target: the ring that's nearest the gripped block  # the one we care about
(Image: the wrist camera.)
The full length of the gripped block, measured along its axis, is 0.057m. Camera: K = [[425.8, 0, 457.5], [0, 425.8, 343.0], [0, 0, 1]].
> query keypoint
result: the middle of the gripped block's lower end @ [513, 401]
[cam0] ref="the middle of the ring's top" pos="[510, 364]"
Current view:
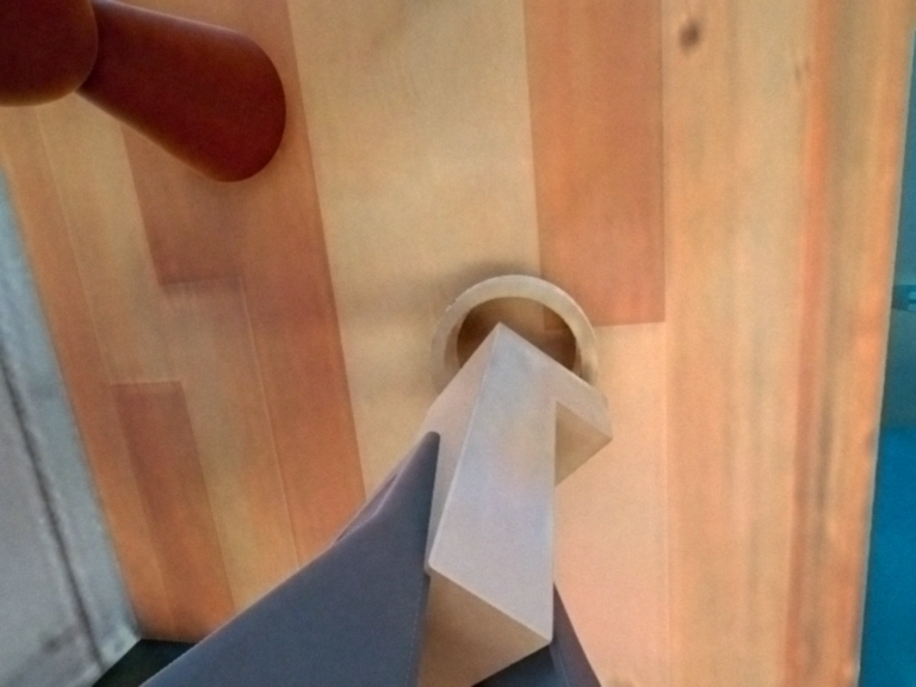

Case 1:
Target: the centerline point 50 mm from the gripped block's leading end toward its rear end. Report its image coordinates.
[476, 623]

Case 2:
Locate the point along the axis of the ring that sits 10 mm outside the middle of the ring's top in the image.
[507, 376]

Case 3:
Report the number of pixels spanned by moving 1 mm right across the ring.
4.2

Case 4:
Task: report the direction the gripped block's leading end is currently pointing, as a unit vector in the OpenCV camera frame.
[0.21, -0.45, 0.87]

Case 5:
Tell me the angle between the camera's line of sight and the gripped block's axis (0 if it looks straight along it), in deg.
35°

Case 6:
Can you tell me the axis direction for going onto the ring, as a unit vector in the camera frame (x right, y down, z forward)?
[0.19, -0.21, 0.96]

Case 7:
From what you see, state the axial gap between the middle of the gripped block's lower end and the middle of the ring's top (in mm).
5.3 mm

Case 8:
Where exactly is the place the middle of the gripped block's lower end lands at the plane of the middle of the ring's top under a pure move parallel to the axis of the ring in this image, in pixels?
[514, 394]

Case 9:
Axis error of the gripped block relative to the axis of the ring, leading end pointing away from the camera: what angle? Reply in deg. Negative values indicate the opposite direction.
-15

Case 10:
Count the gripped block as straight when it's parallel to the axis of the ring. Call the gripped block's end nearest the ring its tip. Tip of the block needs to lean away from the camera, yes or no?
Yes

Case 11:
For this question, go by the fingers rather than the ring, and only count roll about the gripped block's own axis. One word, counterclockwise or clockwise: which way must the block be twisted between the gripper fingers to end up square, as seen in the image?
clockwise

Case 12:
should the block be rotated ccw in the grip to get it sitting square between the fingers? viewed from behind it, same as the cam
no

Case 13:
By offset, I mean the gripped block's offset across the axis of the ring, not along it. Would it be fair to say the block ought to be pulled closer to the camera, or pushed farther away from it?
pulled

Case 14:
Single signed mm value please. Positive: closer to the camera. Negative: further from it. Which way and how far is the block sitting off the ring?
-7.1

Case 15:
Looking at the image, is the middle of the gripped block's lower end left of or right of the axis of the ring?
Right

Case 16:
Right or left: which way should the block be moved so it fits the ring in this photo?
left
